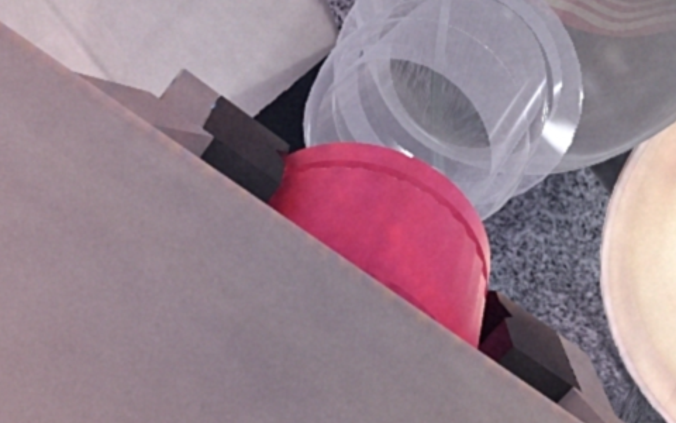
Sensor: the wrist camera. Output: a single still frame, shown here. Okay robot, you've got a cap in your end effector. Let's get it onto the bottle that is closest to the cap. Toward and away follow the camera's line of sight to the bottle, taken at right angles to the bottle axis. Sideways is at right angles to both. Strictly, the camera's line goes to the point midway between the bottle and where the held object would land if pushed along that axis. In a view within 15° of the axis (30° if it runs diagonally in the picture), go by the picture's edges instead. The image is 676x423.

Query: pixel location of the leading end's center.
(359, 255)

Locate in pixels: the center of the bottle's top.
(400, 148)

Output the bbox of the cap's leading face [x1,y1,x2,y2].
[235, 142, 490, 351]

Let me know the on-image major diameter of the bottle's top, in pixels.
223

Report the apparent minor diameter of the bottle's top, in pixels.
185

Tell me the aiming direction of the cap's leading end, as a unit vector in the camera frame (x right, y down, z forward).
[0.20, -0.60, 0.77]

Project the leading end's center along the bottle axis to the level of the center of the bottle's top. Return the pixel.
(374, 237)

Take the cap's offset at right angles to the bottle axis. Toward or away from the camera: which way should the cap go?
Toward the camera

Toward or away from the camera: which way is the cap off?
Away from the camera

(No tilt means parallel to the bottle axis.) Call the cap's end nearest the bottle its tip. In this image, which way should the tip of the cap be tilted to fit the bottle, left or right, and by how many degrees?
Right, 13 degrees

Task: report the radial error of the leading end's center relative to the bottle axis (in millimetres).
13.3
